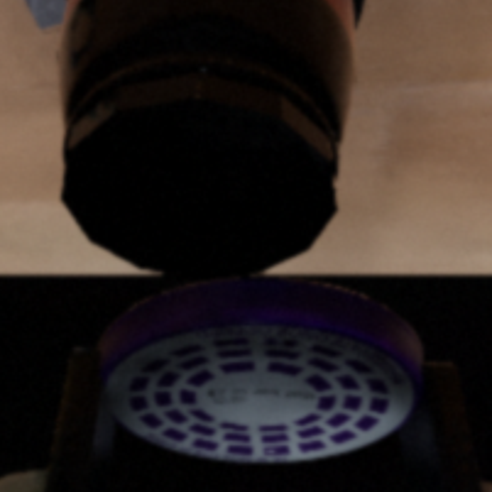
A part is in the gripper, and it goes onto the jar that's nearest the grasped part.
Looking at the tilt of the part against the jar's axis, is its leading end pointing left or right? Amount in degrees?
0°

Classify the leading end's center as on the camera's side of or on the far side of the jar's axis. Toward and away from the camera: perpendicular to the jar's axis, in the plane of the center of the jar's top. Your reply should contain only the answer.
Far side

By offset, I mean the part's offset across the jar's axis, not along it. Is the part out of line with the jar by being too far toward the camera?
No

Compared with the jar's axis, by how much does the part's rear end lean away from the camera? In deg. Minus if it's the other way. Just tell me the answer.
-3

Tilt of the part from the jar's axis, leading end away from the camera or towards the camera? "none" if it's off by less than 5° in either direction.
none

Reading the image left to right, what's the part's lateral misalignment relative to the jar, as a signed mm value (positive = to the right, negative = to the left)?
+14 mm

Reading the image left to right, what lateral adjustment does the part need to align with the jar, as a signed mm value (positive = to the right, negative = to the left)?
-14 mm
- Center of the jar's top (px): (198, 205)
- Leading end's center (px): (257, 370)
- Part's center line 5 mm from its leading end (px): (257, 391)
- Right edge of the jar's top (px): (337, 209)
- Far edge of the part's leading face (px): (249, 432)
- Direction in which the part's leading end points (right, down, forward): [0.04, -0.86, 0.51]
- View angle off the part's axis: 62°
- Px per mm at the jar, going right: 4.5

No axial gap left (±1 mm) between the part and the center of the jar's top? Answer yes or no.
No
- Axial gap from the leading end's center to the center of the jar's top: 34 mm
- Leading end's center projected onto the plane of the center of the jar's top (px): (258, 239)
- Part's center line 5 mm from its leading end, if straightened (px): (257, 391)
